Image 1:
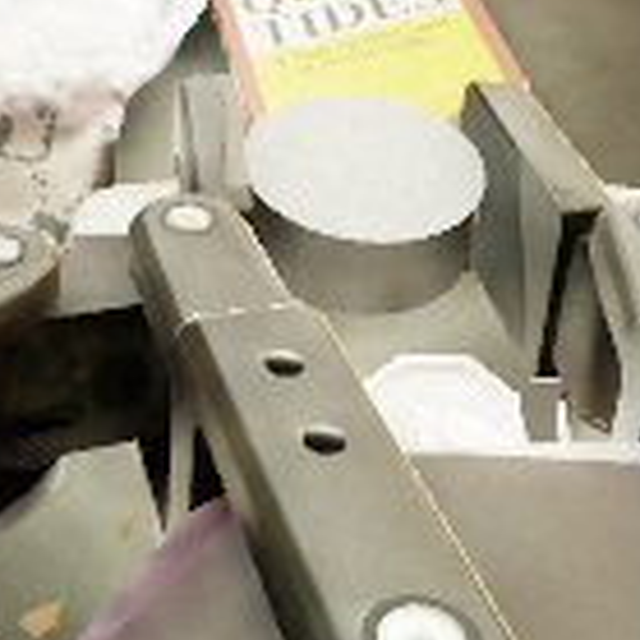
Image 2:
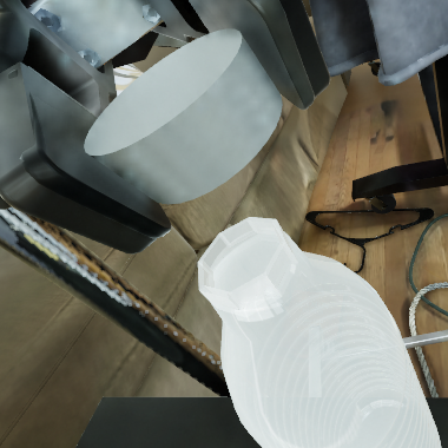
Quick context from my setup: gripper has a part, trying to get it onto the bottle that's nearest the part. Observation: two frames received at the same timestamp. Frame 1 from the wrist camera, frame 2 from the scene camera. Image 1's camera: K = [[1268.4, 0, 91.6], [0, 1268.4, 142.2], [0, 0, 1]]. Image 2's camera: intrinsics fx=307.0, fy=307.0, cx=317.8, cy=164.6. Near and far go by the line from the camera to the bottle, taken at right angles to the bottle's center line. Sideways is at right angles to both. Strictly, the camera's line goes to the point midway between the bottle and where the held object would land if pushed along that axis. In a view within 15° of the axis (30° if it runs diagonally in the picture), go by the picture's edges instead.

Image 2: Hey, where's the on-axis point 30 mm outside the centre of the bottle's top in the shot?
[170, 160]
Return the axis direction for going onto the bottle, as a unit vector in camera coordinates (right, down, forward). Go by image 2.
[0.33, 0.77, 0.55]
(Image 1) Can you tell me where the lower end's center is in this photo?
[350, 234]
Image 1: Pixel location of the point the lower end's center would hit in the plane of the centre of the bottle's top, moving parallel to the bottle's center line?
[363, 386]
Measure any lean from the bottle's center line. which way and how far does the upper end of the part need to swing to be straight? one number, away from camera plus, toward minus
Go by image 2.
+5°
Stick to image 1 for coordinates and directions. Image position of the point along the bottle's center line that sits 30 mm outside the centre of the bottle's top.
[431, 280]
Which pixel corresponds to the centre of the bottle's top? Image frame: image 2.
[240, 252]
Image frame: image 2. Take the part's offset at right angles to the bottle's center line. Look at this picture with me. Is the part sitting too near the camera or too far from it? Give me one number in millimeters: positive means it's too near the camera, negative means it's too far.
+7 mm
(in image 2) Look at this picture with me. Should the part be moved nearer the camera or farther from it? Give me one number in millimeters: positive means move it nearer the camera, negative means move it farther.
-7 mm
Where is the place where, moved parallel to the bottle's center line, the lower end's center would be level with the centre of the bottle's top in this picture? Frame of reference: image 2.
[281, 245]
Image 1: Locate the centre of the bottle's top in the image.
[435, 420]
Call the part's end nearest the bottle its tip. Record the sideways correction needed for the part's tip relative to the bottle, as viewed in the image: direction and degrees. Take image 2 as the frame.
Left, 11°
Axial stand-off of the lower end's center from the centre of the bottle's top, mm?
33 mm
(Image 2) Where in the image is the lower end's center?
[212, 136]
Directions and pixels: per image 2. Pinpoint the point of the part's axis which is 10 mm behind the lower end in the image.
[172, 94]
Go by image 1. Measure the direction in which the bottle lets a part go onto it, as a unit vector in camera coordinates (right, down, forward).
[0.19, 0.73, 0.66]
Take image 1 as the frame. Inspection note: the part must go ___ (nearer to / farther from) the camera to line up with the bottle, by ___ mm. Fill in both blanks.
Nearer to, 6 mm
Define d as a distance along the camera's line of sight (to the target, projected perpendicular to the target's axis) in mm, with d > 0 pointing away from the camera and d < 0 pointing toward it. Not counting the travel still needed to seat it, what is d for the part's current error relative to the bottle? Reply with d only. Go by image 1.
6
